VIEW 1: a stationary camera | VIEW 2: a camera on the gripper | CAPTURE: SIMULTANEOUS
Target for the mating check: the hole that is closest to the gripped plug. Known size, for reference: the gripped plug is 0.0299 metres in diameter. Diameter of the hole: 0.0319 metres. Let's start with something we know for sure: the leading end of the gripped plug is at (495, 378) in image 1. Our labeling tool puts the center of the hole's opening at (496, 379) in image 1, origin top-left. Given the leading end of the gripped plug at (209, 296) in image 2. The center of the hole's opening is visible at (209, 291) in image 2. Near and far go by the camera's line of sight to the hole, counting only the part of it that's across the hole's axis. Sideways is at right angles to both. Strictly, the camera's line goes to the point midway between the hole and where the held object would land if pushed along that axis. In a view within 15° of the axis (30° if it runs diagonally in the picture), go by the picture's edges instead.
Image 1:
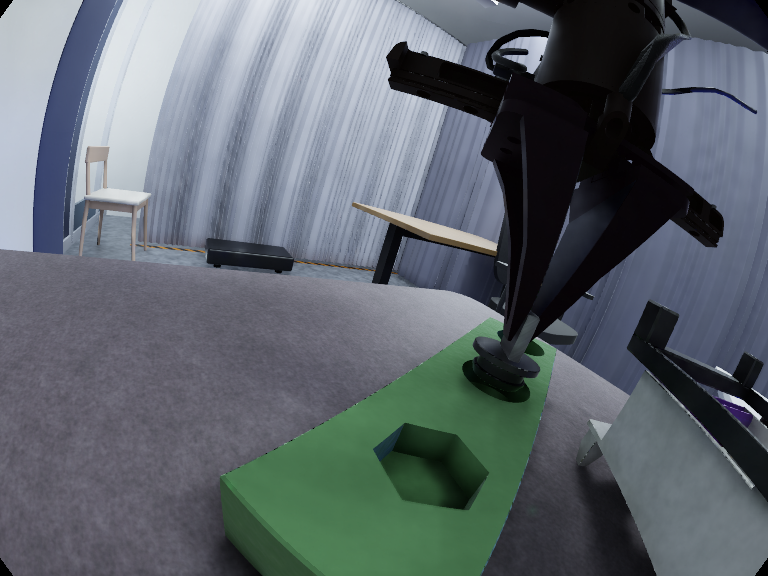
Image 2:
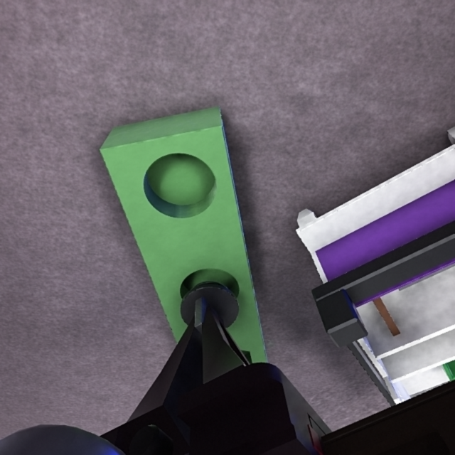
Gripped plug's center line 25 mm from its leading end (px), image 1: (522, 324)
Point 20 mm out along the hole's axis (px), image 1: (516, 338)
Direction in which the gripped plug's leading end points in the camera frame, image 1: [-0.35, 0.91, 0.20]
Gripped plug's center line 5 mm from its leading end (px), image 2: (209, 302)
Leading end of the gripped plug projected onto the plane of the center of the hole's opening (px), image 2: (209, 294)
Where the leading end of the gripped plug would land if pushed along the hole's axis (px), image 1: (494, 380)
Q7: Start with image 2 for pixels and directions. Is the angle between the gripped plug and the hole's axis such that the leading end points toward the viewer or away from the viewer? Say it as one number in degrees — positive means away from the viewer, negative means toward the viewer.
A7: 6
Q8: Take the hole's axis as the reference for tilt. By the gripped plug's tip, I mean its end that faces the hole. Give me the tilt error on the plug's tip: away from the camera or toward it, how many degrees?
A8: Away from the camera, 6°
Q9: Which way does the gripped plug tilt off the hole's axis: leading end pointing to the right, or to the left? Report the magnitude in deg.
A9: 0°
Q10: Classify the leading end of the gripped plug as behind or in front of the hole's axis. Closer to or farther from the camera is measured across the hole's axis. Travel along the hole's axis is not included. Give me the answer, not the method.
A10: Behind
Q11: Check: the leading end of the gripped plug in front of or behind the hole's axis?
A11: Behind
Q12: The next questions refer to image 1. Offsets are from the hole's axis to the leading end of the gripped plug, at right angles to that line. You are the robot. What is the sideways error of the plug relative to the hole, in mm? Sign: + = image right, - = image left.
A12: -0.8 mm
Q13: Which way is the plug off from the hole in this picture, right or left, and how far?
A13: Left, 0.8 mm
